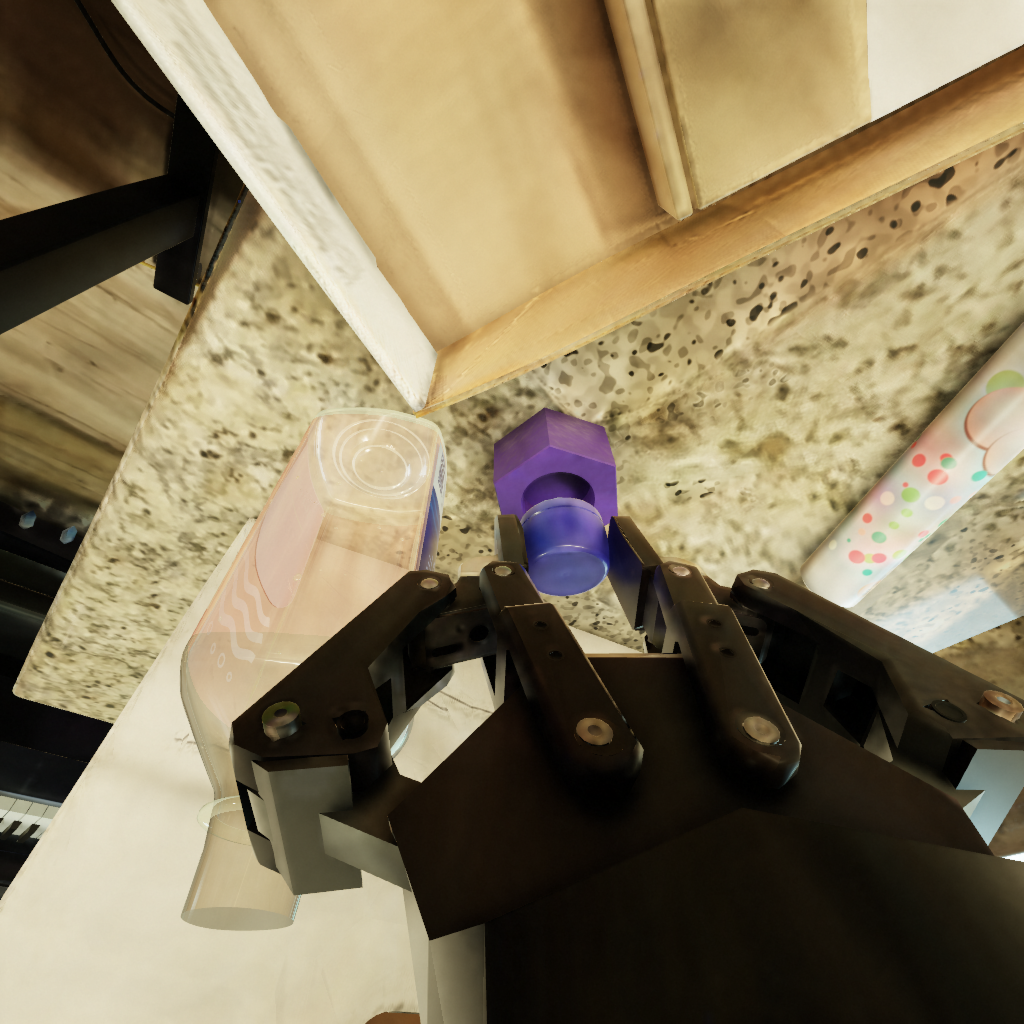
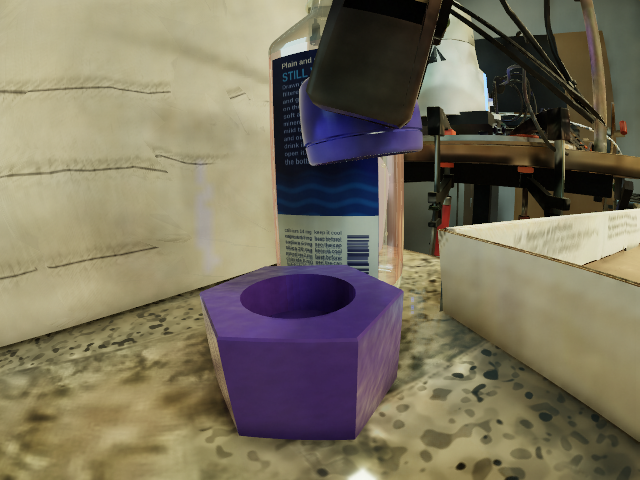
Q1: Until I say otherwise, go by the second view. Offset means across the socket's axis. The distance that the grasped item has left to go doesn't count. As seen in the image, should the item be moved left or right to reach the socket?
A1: Left
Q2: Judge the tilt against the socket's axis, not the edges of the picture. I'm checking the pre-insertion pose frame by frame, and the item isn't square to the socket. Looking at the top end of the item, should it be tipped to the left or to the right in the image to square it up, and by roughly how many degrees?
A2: To the right, about 7°
